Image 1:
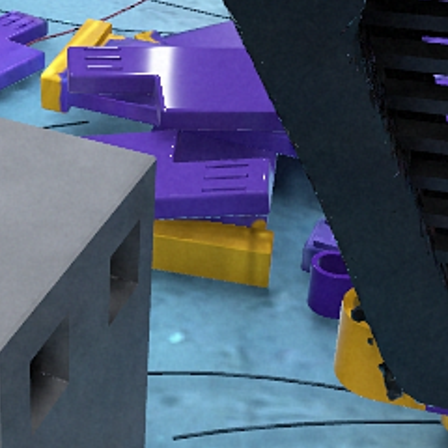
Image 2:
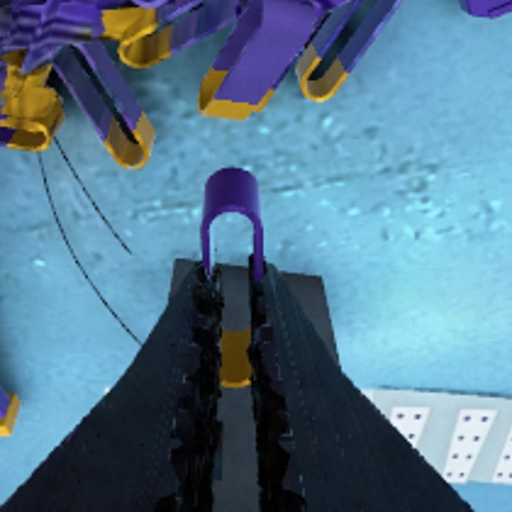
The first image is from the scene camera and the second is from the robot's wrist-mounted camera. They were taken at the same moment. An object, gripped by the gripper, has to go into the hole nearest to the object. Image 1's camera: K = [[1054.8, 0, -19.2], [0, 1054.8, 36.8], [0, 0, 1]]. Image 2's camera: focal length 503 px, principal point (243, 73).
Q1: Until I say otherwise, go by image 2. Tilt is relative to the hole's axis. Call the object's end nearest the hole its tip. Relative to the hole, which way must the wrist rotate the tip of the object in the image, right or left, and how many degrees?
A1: Left, 10.4 degrees

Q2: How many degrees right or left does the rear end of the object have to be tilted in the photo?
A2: 10.4° right.

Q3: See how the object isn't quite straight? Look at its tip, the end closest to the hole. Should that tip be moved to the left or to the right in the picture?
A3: Left

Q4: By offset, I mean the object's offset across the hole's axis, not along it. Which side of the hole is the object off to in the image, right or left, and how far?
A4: Right, 3.5 mm

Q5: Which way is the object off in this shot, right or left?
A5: It's off to the right.

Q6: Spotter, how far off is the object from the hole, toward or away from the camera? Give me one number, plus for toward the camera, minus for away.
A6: +2.4 mm
